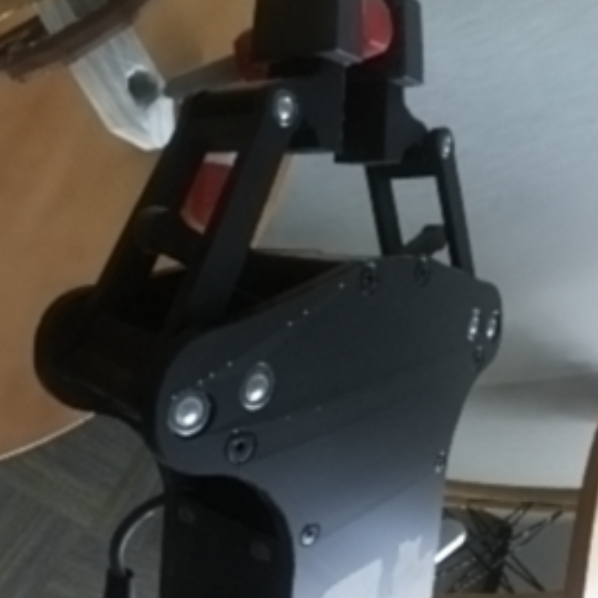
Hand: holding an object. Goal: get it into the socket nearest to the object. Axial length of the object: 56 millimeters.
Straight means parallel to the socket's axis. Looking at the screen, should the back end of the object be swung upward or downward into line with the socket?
downward

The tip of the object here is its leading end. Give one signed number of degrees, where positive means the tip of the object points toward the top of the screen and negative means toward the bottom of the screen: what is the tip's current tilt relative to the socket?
-5

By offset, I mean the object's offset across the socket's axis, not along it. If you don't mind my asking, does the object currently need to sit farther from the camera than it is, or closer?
closer

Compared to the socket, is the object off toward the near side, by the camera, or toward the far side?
Toward the far side, 2.2 mm.

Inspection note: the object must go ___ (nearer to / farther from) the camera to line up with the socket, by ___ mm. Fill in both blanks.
Nearer to, 2.2 mm

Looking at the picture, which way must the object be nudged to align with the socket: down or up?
Up

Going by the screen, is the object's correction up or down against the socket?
The correction is up on the screen.

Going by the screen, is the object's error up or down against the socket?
The error is down on the screen.
